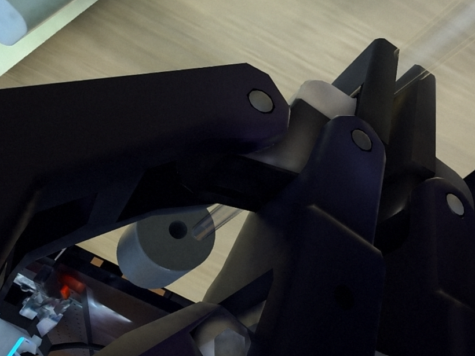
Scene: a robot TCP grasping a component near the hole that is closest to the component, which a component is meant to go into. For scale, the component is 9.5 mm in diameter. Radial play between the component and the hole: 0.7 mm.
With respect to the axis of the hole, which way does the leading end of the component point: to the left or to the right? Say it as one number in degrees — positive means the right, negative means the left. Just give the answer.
4
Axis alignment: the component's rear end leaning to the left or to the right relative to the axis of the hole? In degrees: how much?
left, 4°
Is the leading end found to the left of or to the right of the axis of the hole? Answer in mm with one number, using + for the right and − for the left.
12
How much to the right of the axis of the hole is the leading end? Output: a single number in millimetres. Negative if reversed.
12
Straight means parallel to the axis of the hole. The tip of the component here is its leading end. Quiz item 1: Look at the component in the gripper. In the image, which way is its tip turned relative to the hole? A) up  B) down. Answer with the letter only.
A
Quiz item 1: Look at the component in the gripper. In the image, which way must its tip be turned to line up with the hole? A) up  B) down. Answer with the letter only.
B
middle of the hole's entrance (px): (178, 229)
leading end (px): (199, 232)
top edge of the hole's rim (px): (179, 220)
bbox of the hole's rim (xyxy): [168, 220, 187, 239]
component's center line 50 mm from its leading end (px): (230, 207)
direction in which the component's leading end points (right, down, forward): [-0.44, 0.42, 0.79]
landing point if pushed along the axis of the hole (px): (197, 233)
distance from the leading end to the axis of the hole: 12 mm
